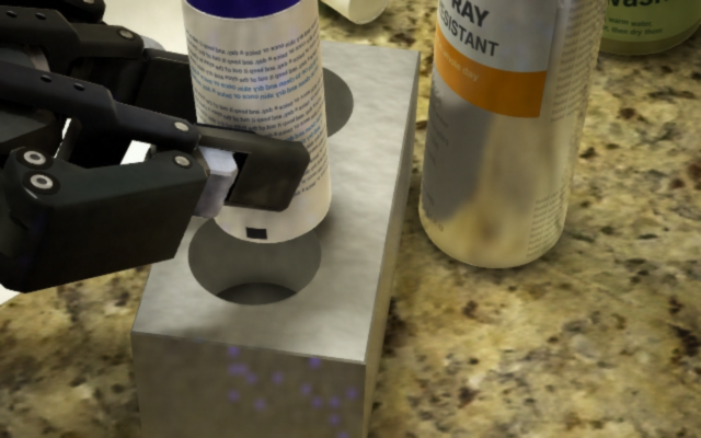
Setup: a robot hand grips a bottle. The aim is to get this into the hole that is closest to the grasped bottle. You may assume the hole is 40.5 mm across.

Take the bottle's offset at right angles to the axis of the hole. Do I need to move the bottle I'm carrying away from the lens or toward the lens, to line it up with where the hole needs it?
I need to move it toward the lens.
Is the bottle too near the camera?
No
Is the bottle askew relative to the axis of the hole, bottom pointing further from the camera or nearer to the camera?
nearer
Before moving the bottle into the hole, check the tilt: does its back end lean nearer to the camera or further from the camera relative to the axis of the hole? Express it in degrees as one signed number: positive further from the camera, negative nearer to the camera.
6
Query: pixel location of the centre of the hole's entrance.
(254, 253)
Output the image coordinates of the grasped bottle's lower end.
(271, 207)
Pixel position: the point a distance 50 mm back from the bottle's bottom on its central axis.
(257, 77)
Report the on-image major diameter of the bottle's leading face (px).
115 px
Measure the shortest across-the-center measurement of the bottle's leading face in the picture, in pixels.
75 px
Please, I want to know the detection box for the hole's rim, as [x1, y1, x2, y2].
[187, 205, 321, 305]
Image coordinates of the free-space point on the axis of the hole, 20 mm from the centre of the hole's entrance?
(253, 208)
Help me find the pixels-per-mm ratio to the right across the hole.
3.3
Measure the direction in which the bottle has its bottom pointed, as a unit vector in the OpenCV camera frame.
[0.04, 0.74, 0.67]
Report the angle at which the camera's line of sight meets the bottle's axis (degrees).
49 deg
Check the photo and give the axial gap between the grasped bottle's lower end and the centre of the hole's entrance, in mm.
4 mm
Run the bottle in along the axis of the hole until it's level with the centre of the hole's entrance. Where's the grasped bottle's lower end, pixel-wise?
(271, 216)
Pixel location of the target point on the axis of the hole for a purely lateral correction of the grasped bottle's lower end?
(254, 244)
